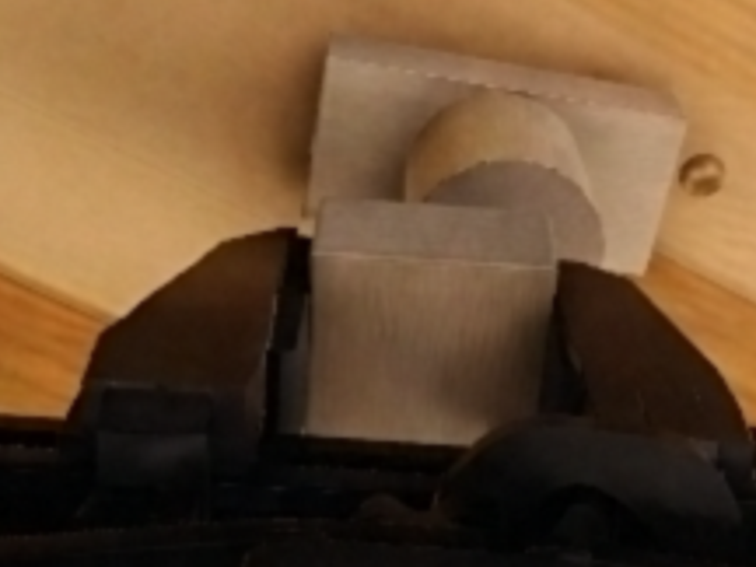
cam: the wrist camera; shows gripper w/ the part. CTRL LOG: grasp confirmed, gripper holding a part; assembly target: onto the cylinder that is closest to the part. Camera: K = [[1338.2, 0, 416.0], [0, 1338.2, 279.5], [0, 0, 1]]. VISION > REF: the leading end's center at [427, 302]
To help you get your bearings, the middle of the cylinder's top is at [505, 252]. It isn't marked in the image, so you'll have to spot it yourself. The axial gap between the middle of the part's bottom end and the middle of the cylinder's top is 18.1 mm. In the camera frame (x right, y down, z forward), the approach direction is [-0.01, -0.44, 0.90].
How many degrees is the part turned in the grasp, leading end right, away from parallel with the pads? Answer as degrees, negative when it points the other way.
-0.1
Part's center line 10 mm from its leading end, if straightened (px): [428, 338]
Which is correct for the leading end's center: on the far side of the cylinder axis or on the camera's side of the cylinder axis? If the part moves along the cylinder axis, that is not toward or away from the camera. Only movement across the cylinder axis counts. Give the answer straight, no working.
Camera's side
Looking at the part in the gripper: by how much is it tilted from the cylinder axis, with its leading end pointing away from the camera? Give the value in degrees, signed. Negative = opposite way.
-4.9
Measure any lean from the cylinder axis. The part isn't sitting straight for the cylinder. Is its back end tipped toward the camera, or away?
Away
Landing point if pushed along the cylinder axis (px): [425, 246]
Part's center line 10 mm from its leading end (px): [426, 344]
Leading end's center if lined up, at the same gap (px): [514, 309]
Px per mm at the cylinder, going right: 6.8
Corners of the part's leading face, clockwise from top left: [318, 193], [551, 209], [525, 402], [312, 388]
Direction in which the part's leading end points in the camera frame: [0.02, -0.52, 0.85]
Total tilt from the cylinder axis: 5.4°
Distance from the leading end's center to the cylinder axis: 11.8 mm
